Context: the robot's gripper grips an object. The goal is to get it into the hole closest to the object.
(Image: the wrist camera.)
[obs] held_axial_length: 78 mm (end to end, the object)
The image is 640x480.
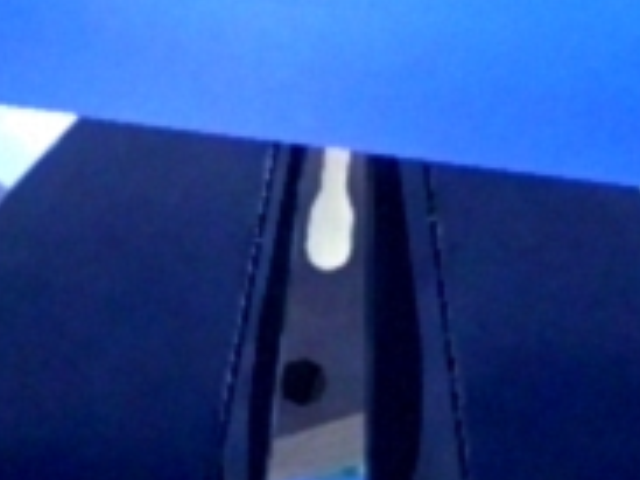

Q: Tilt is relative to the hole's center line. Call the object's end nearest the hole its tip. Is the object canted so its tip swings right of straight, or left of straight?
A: Right
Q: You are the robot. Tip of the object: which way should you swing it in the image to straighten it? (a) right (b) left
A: b
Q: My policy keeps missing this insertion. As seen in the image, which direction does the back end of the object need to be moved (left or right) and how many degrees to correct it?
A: Right, 7 degrees
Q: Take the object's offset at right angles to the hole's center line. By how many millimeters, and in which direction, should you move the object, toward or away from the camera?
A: 7 mm toward the camera
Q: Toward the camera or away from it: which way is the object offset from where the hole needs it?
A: Away
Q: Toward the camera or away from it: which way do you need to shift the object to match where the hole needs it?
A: Toward
